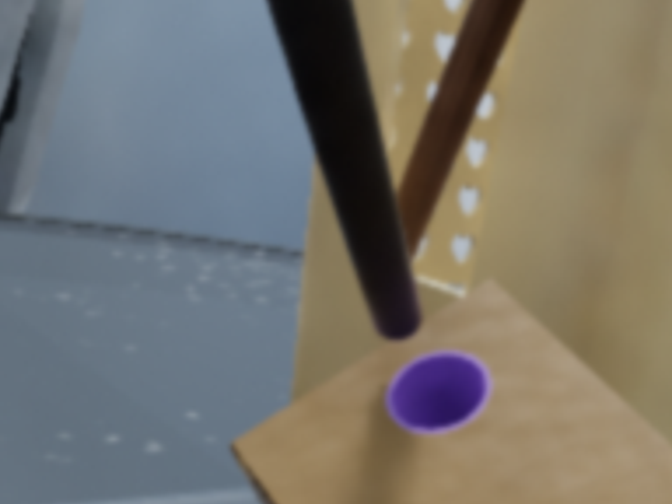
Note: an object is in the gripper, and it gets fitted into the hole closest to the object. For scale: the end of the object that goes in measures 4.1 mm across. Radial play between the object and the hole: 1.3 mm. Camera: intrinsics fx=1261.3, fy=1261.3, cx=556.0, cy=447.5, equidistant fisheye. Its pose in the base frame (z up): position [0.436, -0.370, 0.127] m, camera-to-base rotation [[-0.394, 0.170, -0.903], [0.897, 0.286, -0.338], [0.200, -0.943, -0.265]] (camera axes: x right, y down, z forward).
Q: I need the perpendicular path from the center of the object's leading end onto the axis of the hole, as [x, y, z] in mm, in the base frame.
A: [2.0, 4.0, -1.6]
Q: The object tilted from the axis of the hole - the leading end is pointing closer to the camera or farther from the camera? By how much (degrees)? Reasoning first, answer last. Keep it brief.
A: If it were straight, the object would be seen about 46° from end-on
It's seen about 38° from end-on
Its rear end leans 46 - 38 = 8° closer to the camera, so its leading end points farther from the camera
Final answer: farther, 8 deg
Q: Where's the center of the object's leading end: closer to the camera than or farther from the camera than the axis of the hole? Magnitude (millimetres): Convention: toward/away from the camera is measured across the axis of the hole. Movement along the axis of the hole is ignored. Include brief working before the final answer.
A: Leading end at x=399, y=325, hole at x=438, y=391
Gap along the axis ≈ 2.7 mm
Pushed straight in, it lands at x=408, y=351
Its miss has a component of 47.8 px farther from the camera
Scale that way ≈ 10.24 px/mm
Offset = 47.8 / 10.24 = 4.7 mm
Final answer: farther, 4.7 mm
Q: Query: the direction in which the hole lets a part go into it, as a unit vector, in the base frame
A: [-0.66, 0.03, -0.75]
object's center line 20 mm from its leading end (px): x=344, y=125
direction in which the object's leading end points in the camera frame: [0.06, 0.51, 0.86]
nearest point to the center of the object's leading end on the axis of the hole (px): x=430, y=365
